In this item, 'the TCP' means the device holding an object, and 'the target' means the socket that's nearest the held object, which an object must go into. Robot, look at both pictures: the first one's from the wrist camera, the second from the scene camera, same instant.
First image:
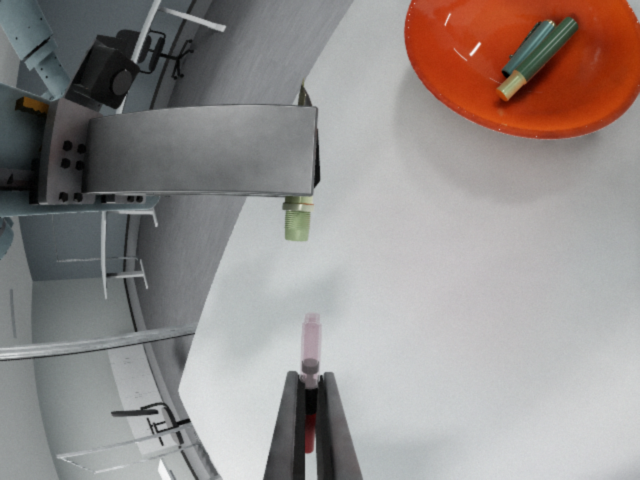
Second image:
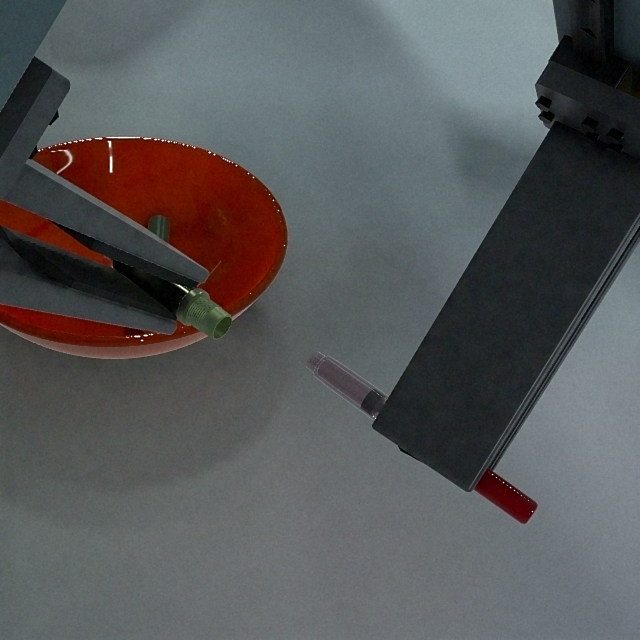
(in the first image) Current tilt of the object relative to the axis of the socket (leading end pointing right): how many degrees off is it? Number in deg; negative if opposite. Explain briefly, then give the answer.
Leading end at (312,315)
50 mm back along its center line: (308,419)
If it were straight, that would be at (306,420)
The difference has a component of 2.4 px right
At about 2.37 px/mm, that's 2.4 / 2.37 = 1.0 mm
Its back end leans asin(1.0 / 50) = 1° that way, so its leading end points left
Final answer: -1
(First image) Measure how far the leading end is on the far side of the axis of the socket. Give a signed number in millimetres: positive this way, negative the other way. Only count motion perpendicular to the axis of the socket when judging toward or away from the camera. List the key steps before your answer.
The first image: leading end at (312,315), socket at (296,240)
The second image: leading end at (312,359), socket at (222,327)
Let g be the gap along the axis, d the offset away from the first image's camera, and s the offset to the right in the first image
s ≈ 7.0 mm
In the first image it looks 25.9 mm out along the axis: 0.99 g - 0.11 d = 25.9
In the second image it looks -7.2 mm across the axis (down is positive): 0.99 d - 0.13 s = -7.2
Solving: g = 25.5 mm, d = -6.4 mm
Final answer: -6.4
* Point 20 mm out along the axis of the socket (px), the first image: (293,294)
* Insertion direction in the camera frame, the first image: [0.06, -0.99, -0.11]
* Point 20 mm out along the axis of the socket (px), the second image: (275,365)
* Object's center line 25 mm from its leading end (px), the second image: (383,410)
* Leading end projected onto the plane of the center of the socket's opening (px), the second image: (245,313)
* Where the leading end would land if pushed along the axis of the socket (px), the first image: (316,243)
